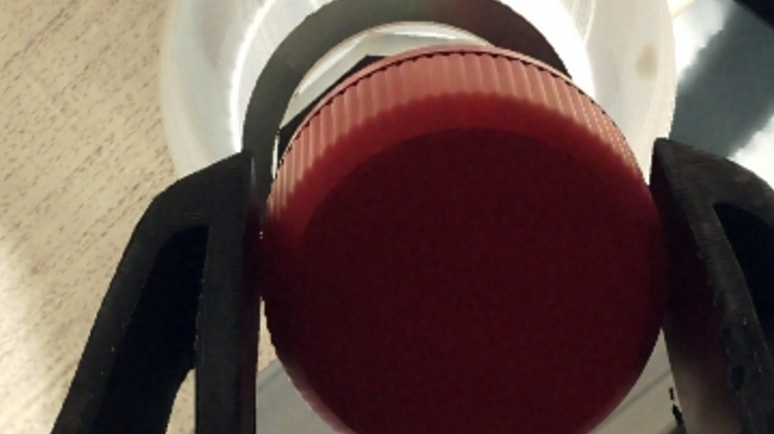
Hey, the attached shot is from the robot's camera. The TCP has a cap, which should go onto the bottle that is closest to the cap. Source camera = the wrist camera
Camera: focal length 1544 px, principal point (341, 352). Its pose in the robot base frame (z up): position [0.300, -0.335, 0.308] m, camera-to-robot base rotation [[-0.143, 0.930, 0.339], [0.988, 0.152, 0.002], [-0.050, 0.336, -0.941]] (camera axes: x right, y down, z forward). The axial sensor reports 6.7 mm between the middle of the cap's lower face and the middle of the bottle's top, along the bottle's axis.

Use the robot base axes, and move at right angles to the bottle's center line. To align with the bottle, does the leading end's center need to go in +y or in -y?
-y
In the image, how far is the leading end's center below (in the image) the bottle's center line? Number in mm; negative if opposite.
1.1
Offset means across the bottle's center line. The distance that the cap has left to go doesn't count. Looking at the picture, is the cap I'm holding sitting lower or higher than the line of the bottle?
lower
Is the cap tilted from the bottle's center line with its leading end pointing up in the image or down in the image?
Up
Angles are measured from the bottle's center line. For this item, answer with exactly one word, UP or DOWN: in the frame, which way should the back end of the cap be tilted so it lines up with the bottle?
UP
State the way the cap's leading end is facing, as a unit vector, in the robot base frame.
[-0.05, -0.05, -1.00]
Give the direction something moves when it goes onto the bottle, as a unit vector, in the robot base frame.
[0.00, 0.00, -1.00]
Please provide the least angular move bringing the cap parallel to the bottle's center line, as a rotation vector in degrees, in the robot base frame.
[3, -3, 0]
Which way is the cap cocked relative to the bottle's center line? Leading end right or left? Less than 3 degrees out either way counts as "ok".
ok
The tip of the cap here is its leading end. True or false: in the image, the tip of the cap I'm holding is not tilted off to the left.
False
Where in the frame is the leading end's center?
(454, 230)
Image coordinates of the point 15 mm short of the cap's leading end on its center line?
(465, 294)
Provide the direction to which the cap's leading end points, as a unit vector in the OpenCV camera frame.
[0.01, -0.39, 0.92]
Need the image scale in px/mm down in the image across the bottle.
11.3
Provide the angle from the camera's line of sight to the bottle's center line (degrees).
14 degrees
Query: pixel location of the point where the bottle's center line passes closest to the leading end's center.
(412, 216)
